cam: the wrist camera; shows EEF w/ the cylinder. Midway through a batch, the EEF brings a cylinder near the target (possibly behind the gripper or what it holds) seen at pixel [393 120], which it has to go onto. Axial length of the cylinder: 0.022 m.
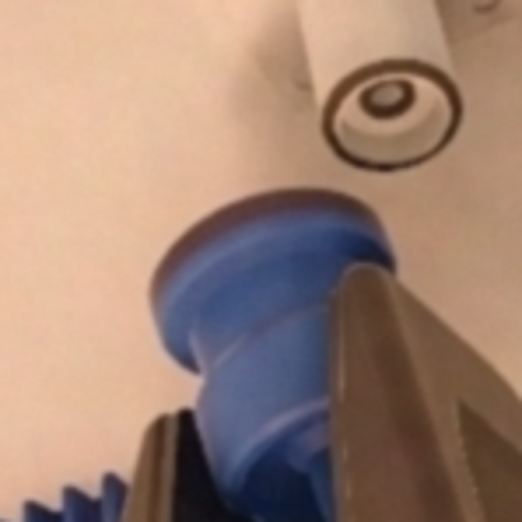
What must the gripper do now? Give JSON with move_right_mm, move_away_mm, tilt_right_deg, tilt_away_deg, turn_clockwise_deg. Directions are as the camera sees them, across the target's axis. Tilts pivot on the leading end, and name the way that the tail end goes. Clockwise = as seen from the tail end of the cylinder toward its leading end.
{"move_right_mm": 9.1, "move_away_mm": -5.3, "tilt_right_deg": -8, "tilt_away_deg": -11, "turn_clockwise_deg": 0}
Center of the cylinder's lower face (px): [265, 264]
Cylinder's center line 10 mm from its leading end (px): [314, 398]
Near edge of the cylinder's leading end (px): [250, 189]
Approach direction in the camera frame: [-0.10, -0.66, 0.75]
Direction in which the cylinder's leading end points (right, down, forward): [-0.27, -0.75, 0.60]
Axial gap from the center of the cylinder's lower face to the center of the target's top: 4.3 mm
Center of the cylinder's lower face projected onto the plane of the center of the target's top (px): [257, 217]
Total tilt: 14°
